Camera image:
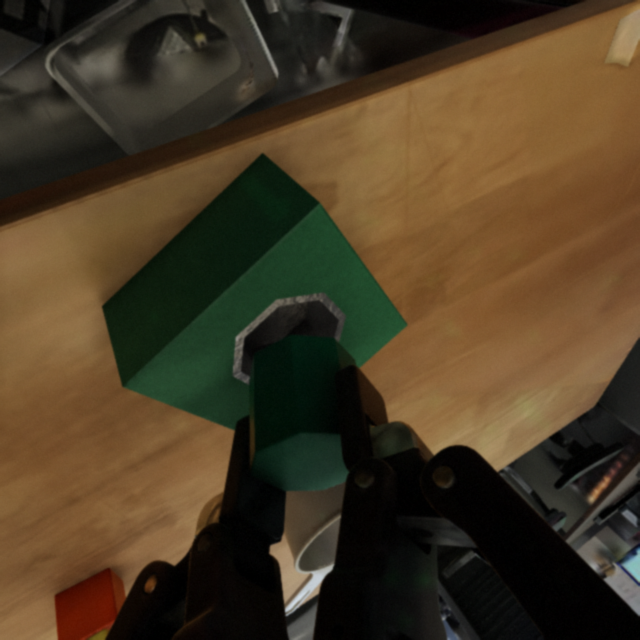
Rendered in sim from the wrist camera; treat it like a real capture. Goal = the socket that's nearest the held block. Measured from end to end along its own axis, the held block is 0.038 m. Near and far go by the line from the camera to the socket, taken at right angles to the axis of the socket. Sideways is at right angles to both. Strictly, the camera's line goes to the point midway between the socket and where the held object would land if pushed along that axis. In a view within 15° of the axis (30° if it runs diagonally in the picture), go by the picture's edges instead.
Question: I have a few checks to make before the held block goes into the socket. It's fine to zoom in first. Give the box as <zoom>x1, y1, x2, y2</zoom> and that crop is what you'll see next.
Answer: <zoom>170, 290, 430, 550</zoom>
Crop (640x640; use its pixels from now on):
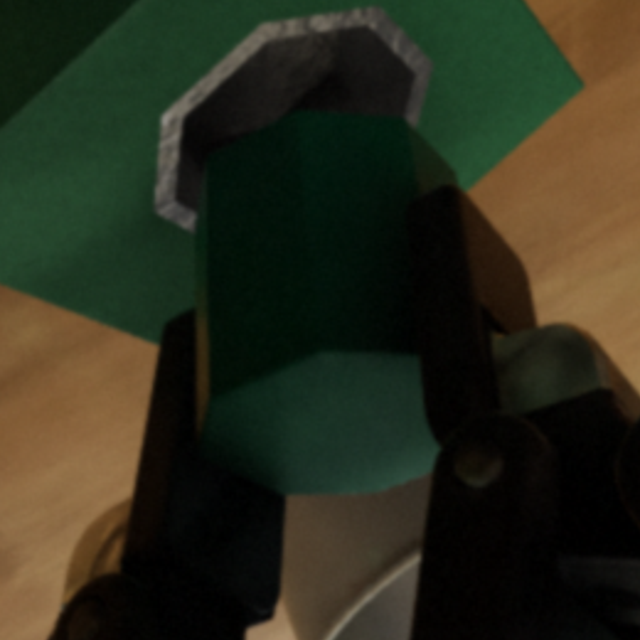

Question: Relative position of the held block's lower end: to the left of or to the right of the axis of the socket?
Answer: Left

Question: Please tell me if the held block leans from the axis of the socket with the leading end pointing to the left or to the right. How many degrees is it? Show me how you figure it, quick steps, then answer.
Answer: Leading end at (324, 195)
30 mm back along its center line: (344, 375)
If it were straight, that would be at (426, 347)
The difference has a component of 83.5 px to the left
At about 7.67 px/mm, that's 83.5 / 7.67 = 10.9 mm
Its rear end leans asin(10.9 / 30) = 21° that way, so its leading end points to the right
Answer: Right, 21°

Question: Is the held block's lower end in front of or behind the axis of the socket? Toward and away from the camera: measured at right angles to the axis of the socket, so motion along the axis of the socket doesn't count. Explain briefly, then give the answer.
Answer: Leading end at (324, 195), socket at (298, 135)
Gap along the axis ≈ 9.0 mm
Pushed straight in, it lands at (298, 156)
Its miss has a component of 17.8 px away from the viewer
Scale that way ≈ 4.08 px/mm
Offset = 17.8 / 4.08 = 4.4 mm
Answer: Behind

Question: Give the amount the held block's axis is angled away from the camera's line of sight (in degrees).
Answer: 52°

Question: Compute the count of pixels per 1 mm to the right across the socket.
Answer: 6.5

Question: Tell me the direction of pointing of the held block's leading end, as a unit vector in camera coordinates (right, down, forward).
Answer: [-0.12, -0.70, 0.70]

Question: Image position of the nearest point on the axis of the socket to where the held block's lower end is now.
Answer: (324, 173)
